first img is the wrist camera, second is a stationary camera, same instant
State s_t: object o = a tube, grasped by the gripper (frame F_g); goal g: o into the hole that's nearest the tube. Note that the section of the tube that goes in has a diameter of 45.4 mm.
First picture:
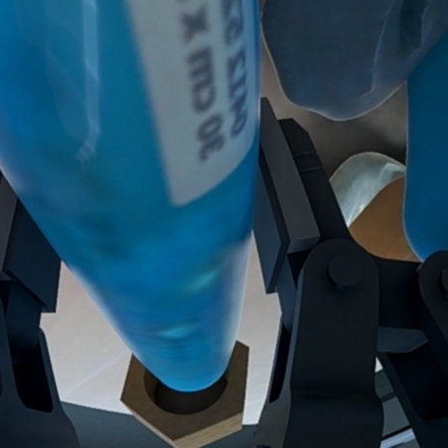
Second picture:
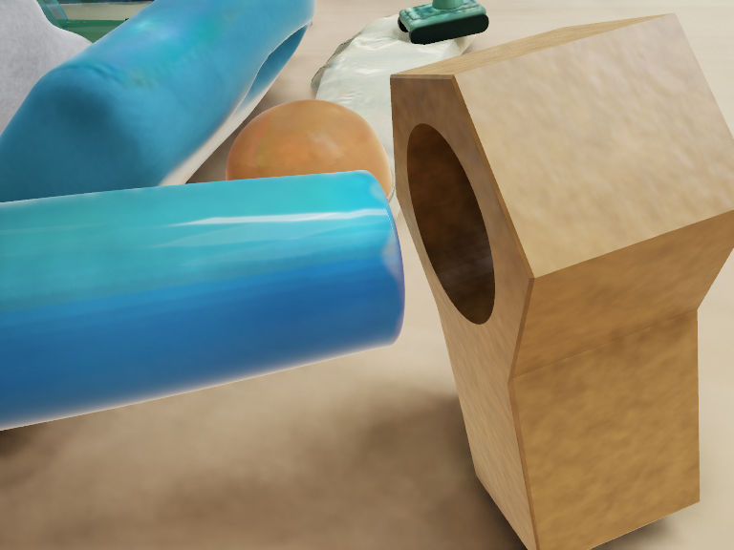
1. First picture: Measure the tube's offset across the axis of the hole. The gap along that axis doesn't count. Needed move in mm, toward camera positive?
5 mm
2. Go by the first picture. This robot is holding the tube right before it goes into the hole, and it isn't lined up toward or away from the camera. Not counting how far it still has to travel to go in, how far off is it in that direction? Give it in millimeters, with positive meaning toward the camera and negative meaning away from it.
-5 mm
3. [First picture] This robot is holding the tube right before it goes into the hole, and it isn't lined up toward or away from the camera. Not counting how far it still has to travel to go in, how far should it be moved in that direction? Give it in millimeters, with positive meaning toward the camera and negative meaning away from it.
+5 mm
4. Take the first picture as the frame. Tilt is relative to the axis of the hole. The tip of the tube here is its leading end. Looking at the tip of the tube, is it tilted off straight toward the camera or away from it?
Away
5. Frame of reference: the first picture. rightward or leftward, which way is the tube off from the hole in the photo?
rightward
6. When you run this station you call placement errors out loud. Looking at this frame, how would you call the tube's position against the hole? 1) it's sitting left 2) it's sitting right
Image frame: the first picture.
2
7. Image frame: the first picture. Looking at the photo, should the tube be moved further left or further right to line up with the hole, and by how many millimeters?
Further left, 5 mm
